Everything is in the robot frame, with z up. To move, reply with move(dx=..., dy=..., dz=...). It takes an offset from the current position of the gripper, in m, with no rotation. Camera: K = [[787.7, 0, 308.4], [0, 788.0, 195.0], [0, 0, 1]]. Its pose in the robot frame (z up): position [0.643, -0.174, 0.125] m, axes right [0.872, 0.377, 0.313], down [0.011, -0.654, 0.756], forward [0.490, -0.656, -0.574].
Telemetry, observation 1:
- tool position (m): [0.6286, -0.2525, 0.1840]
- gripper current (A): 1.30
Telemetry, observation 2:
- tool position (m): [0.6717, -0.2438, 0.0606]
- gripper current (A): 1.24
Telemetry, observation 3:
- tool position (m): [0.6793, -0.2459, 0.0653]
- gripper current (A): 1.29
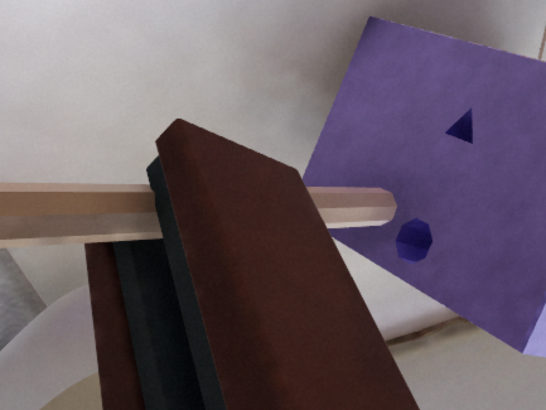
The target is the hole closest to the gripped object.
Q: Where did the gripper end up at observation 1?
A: [0.6286, -0.2525, 0.1840]
